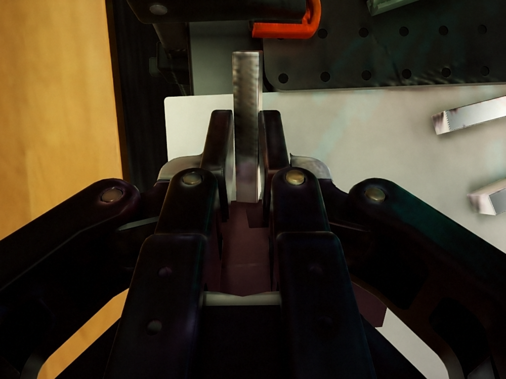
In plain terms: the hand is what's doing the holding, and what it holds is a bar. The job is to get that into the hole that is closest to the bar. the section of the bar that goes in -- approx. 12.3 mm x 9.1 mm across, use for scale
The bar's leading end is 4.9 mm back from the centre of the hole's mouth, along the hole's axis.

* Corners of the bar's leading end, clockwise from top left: x=240, y=190, x=260, y=192, x=257, y=204, x=235, y=202
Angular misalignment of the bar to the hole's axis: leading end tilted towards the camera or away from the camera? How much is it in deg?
0.1° towards
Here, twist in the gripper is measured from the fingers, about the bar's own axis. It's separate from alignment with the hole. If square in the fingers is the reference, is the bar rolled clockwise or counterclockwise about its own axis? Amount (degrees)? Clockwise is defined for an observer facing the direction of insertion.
7.8° clockwise
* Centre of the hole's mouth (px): x=262, y=217
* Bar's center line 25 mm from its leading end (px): x=248, y=140
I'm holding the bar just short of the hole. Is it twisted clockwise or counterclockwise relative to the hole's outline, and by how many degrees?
Clockwise, 13.9 degrees.
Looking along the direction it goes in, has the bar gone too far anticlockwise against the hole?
No
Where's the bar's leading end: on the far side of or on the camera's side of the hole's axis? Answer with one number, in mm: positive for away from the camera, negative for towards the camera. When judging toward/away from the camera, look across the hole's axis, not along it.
8
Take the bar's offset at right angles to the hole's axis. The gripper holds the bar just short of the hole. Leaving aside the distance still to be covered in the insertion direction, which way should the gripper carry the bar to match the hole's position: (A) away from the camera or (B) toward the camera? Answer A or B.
B
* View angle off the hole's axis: 58.8°
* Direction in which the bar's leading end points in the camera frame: [0.00, 0.90, 0.44]
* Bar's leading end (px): x=248, y=197
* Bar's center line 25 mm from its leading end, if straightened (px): x=248, y=140
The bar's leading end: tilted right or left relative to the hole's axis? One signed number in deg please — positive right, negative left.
0.0
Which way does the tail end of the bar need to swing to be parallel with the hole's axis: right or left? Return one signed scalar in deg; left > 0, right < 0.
0.0
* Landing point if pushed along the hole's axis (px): x=248, y=207
